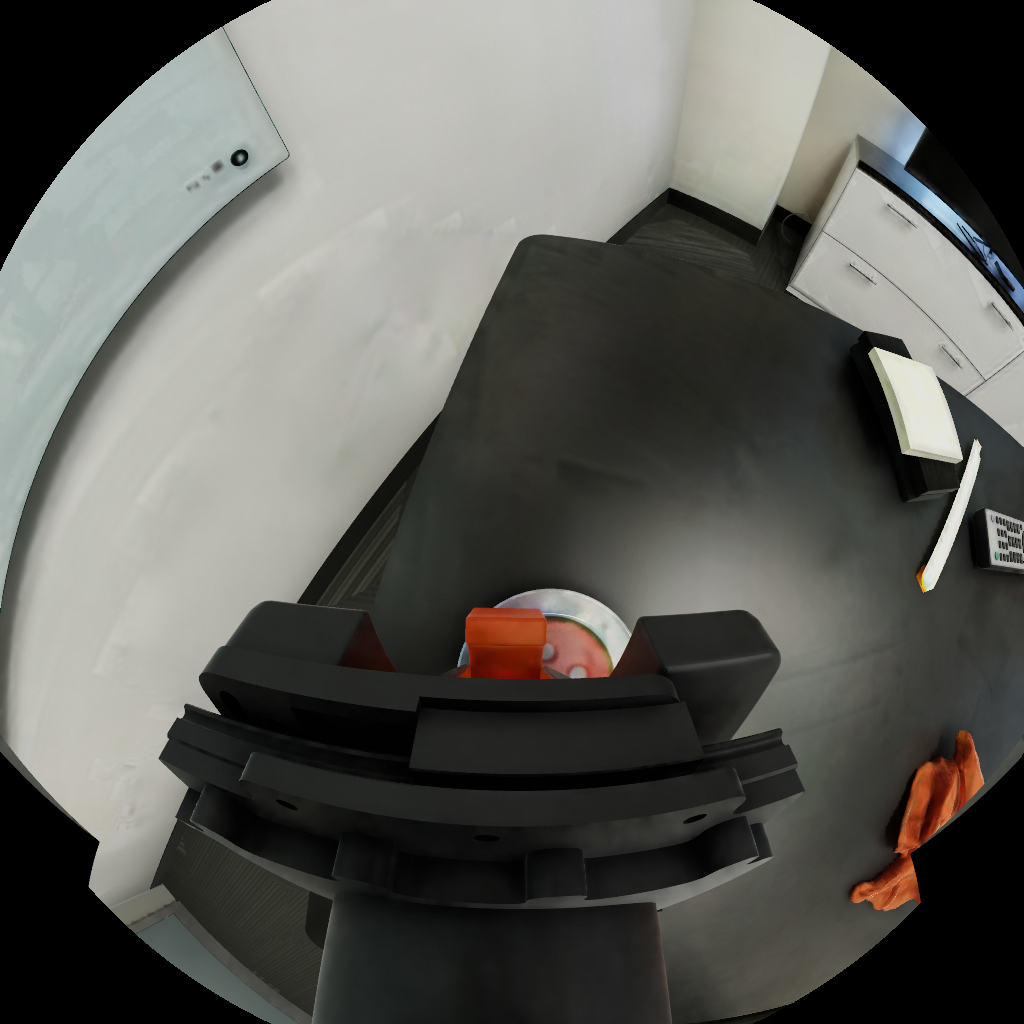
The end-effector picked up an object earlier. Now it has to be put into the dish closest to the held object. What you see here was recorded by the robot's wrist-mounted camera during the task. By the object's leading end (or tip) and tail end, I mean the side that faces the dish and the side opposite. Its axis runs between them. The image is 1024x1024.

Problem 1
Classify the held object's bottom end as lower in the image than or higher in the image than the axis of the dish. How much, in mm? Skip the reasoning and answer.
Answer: 4.8 mm higher
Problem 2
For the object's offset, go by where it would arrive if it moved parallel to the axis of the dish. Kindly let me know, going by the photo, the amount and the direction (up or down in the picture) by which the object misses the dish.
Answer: Up, 4.8 mm
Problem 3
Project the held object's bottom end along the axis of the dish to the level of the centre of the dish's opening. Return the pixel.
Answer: (507, 672)
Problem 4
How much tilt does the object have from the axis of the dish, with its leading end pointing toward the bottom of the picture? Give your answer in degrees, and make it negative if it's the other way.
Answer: -9
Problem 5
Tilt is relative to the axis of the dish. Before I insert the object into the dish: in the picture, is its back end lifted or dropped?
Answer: Dropped
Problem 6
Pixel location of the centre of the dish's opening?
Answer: (549, 682)
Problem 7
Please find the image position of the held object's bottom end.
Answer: (505, 674)
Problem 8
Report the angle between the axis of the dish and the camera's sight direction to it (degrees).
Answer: 10
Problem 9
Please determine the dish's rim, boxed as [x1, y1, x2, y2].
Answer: [460, 593, 639, 764]
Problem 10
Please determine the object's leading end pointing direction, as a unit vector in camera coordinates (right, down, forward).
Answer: [-0.01, 0.12, 0.99]
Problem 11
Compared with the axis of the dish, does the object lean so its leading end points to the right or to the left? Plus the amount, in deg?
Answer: 7° left
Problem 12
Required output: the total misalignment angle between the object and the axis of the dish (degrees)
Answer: 11
